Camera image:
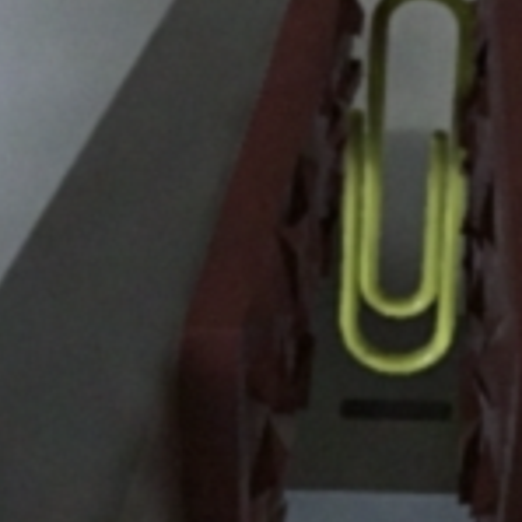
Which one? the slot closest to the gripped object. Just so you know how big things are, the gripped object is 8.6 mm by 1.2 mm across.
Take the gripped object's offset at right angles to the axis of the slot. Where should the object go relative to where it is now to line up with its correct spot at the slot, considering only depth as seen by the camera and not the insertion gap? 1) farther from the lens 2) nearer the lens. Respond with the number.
1
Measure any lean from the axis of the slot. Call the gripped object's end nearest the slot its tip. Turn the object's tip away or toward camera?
away
